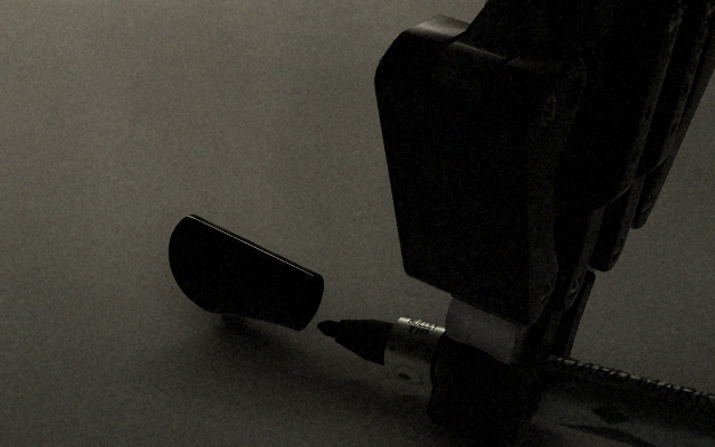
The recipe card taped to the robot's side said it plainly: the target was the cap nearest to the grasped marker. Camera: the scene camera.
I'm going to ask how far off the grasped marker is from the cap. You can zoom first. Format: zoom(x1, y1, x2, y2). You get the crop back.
zoom(220, 220, 400, 400)
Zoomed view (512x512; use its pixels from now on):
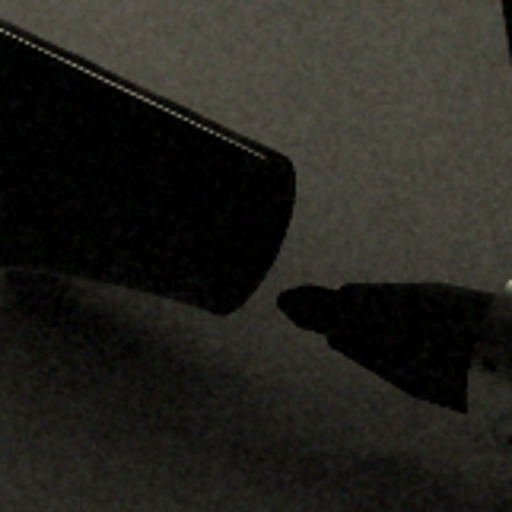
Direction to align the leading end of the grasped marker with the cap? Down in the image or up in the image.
Up
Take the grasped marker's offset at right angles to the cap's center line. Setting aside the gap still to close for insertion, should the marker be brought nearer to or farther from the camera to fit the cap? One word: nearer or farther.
nearer
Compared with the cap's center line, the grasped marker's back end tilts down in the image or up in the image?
Up
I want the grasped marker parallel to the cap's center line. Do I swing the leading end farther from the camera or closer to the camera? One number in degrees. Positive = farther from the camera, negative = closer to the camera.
-9
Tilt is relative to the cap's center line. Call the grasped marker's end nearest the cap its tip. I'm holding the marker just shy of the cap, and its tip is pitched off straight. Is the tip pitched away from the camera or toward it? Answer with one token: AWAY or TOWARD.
AWAY
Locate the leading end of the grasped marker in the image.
[278, 298]
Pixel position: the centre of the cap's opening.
[250, 235]
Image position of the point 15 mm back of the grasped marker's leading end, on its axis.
[423, 337]
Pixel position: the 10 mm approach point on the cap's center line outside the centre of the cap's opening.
[347, 277]
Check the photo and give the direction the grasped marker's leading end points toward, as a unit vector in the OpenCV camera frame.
[-0.85, -0.18, 0.49]
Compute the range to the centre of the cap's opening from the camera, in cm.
27.6 cm
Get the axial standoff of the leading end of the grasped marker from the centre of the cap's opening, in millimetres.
3.9
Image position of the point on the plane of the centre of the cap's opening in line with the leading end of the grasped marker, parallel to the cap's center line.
[241, 282]
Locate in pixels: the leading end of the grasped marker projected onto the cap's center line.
[288, 251]
